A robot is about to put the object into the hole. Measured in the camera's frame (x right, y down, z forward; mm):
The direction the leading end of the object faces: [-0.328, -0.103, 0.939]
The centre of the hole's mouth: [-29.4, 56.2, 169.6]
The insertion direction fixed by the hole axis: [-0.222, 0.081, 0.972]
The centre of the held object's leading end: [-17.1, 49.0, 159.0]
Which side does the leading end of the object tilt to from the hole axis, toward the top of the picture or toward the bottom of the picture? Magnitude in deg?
up, 10°
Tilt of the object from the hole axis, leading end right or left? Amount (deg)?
left, 7°
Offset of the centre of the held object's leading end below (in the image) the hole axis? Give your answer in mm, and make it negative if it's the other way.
-6.3
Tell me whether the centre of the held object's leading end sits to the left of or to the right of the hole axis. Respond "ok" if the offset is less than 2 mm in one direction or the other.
right
